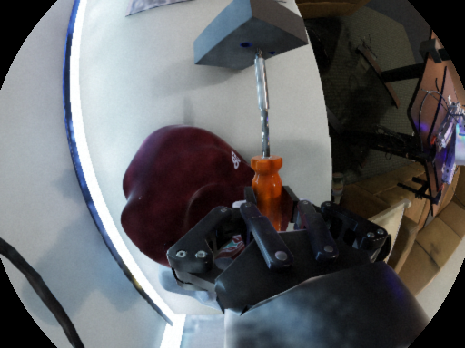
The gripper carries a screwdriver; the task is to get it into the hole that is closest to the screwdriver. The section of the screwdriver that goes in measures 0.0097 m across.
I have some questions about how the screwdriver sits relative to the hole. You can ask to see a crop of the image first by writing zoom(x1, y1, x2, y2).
zoom(200, 0, 300, 100)
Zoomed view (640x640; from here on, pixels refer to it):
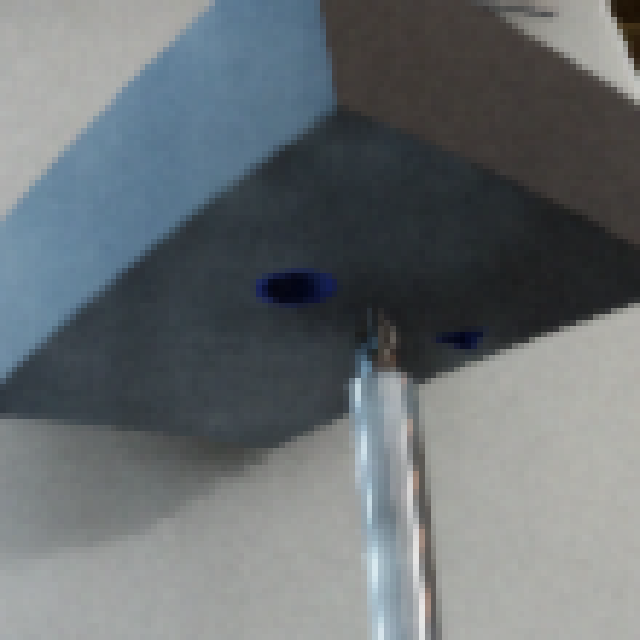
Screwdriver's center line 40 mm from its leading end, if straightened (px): (398, 561)
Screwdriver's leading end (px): (372, 309)
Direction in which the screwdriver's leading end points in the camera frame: [-0.08, -0.96, -0.28]
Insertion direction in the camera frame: [-0.07, -0.96, -0.27]
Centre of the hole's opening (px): (296, 288)
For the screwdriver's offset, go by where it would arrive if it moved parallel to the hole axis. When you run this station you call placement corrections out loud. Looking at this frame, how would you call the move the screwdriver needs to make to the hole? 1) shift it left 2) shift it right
1
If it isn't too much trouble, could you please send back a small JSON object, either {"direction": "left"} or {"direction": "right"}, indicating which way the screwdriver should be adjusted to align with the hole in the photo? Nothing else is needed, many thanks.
{"direction": "left"}
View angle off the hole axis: 63°
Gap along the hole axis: 0.0073 m
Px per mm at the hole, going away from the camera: 2.8
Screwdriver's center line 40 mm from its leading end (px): (399, 561)
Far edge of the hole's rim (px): (299, 302)
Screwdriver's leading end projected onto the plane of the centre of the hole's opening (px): (367, 268)
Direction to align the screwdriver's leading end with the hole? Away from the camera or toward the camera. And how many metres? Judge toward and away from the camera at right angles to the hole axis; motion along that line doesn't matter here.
Away, 0.0052 m
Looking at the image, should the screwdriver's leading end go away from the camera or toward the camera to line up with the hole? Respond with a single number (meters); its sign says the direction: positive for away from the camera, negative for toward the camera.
0.0052
